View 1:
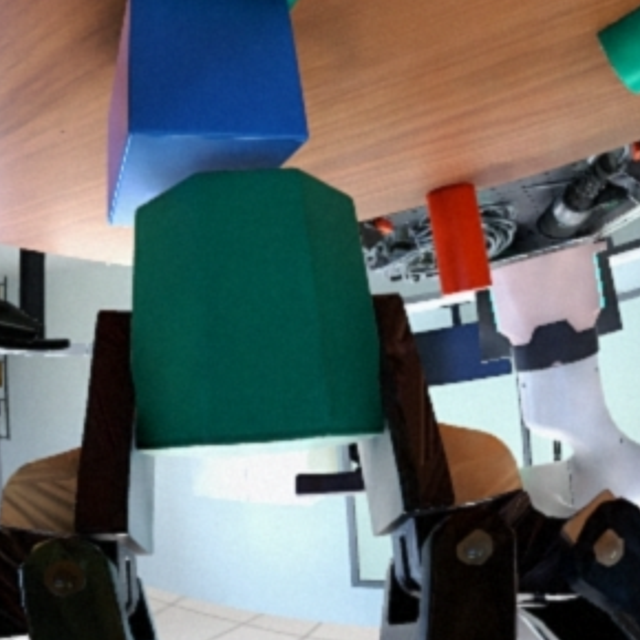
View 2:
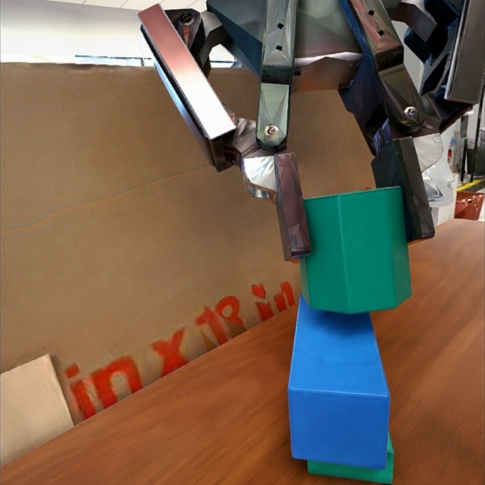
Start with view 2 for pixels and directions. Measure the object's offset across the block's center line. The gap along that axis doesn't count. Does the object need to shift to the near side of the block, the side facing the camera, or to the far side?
near
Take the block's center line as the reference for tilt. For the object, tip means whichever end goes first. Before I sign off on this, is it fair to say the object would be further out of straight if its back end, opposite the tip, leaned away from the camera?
Yes
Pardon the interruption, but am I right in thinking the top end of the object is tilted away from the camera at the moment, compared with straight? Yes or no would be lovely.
Yes
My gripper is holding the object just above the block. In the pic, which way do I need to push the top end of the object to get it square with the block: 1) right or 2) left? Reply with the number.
1
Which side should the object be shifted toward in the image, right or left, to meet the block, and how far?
Left, 7.4 mm
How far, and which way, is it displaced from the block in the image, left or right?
7.4 mm right
